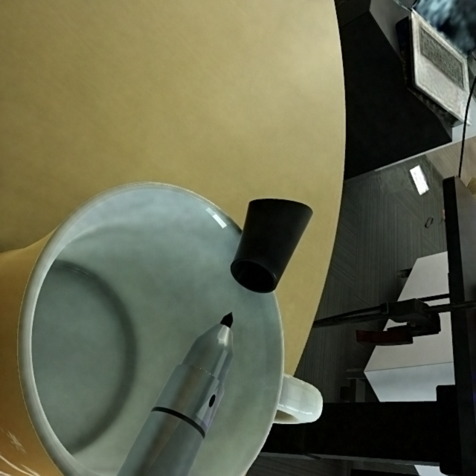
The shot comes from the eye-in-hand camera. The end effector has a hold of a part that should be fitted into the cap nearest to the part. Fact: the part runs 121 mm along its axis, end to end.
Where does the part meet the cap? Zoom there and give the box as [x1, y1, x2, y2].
[150, 240, 310, 400]
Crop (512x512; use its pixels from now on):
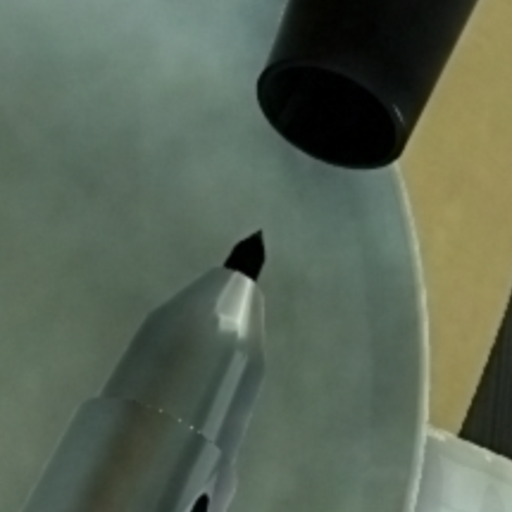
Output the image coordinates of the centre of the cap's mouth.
(330, 116)
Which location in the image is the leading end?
(262, 228)
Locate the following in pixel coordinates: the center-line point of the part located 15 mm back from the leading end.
(198, 360)
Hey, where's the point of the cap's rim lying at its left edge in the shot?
(267, 83)
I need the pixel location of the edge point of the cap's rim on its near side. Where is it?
(350, 77)
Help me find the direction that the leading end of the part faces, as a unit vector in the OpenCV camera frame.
[0.37, -0.67, 0.64]
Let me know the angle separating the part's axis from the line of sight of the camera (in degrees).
58 deg
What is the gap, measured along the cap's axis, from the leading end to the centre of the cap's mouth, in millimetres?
14.2 mm
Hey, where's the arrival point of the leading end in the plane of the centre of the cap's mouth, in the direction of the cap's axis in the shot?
(318, 121)
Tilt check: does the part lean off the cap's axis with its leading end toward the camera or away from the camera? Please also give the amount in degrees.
0 deg
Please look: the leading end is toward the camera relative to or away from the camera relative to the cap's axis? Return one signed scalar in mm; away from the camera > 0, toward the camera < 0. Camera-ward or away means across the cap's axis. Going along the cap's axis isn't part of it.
1.6
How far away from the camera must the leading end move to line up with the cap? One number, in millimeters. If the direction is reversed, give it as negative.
-1.6
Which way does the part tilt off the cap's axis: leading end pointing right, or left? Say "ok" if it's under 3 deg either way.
ok
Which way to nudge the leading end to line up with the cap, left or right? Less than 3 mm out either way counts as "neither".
neither
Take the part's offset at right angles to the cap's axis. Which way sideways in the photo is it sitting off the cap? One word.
left
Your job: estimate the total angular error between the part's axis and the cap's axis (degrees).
2 deg
